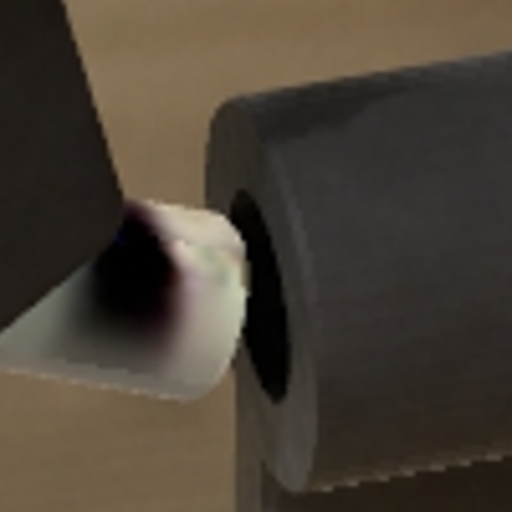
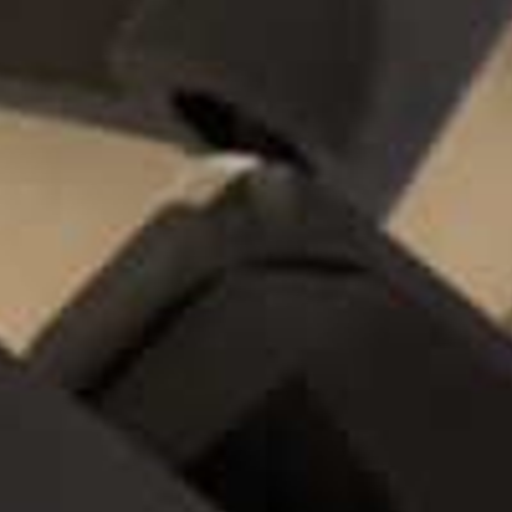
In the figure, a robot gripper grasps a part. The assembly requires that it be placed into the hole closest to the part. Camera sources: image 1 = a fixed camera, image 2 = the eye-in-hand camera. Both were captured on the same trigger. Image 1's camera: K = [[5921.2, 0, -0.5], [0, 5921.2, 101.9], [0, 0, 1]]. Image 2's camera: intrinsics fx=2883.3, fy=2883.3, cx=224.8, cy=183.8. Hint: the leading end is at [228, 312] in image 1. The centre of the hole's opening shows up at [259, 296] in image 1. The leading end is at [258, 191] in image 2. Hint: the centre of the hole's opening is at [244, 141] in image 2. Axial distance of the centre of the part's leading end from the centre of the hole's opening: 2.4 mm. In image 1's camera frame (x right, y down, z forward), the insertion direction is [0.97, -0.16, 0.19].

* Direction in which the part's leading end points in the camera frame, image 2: [0.36, -0.73, 0.58]
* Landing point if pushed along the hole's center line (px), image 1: [271, 304]
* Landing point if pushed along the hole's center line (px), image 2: [277, 162]
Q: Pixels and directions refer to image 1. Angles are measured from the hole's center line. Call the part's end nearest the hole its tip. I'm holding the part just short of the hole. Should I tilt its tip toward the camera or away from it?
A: Toward the camera.
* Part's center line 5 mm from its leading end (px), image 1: [144, 297]
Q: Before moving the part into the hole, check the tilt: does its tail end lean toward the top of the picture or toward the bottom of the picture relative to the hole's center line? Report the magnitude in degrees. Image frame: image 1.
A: Up, 18 deg
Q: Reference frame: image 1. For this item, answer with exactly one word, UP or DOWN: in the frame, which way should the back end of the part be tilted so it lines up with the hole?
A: DOWN
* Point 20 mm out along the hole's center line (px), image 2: [87, 385]
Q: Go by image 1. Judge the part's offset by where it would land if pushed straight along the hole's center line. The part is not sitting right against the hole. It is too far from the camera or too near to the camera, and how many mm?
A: Too near to the camera, by 2.6 mm.
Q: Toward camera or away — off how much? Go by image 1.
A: 2.6 mm toward the camera.
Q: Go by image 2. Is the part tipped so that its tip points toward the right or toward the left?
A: Its tip points toward the left.
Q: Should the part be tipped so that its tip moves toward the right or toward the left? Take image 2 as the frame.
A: Its tip should move toward the right.
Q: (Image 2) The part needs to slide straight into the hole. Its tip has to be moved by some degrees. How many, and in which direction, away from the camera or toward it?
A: 20 degrees, toward the camera.
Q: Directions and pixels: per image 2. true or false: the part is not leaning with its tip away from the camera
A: false
